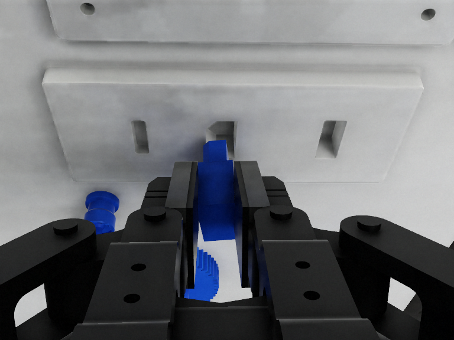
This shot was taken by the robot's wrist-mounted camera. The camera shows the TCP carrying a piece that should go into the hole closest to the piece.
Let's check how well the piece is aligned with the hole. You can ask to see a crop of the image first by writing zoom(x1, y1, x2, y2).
zoom(100, 70, 280, 250)
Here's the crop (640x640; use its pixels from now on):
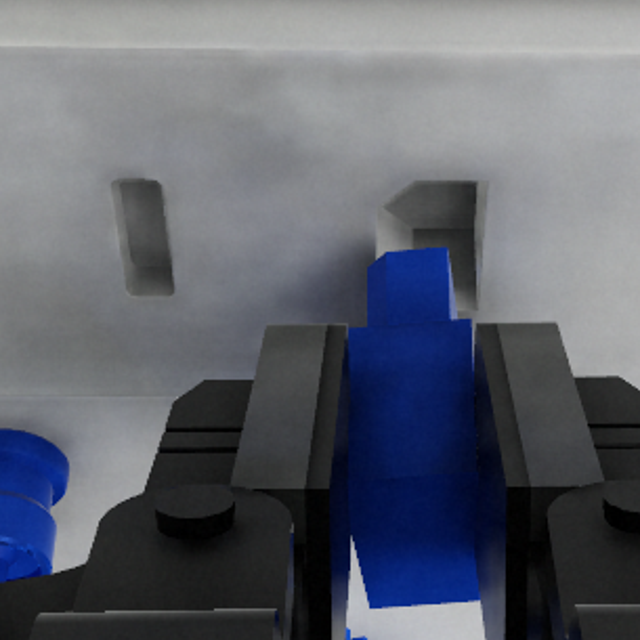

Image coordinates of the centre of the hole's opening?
(430, 249)

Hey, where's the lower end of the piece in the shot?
(415, 306)

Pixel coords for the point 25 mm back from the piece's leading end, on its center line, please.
(420, 527)

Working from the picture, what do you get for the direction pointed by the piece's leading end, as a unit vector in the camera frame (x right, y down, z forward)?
[-0.03, -0.79, 0.61]

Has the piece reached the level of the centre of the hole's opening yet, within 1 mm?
No

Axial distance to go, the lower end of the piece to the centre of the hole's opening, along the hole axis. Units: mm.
4.0 mm

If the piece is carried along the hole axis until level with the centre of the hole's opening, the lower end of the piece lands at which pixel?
(415, 274)

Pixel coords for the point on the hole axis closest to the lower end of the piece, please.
(431, 281)

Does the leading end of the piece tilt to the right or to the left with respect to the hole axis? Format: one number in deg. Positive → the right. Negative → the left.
-0.6

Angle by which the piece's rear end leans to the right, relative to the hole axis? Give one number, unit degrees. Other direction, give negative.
0.6

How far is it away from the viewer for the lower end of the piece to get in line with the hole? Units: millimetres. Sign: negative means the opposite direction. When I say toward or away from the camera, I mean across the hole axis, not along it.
-3.7

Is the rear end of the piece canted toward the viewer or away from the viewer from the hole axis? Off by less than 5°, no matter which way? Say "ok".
ok
